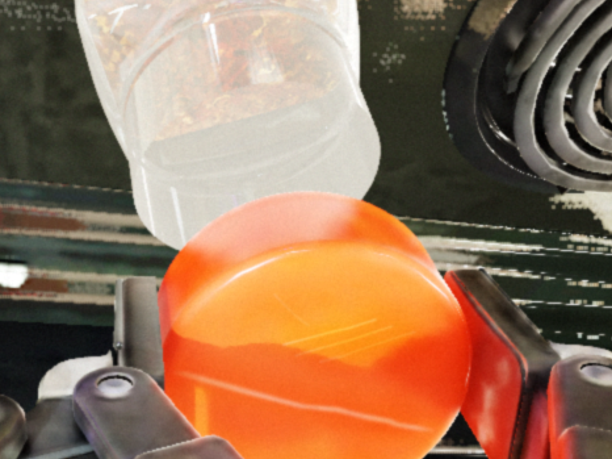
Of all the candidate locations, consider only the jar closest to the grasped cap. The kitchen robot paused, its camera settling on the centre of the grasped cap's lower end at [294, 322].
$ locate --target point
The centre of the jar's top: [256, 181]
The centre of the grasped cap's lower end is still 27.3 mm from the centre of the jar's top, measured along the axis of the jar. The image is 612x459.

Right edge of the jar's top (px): [381, 147]
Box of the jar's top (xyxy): [133, 82, 380, 259]
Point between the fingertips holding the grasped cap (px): [294, 312]
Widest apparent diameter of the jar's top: 253 px
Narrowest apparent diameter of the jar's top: 169 px
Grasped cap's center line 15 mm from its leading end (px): [308, 366]
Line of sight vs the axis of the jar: 48 deg
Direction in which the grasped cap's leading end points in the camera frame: [-0.03, -0.49, 0.87]
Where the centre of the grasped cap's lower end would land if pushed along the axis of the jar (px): [267, 217]
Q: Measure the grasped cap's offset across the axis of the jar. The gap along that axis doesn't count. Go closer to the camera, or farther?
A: Closer.
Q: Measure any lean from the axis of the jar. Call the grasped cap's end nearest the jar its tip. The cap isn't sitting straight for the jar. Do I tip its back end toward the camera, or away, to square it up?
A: Away
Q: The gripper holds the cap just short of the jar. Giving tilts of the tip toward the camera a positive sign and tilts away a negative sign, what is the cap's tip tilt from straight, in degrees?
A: -24°
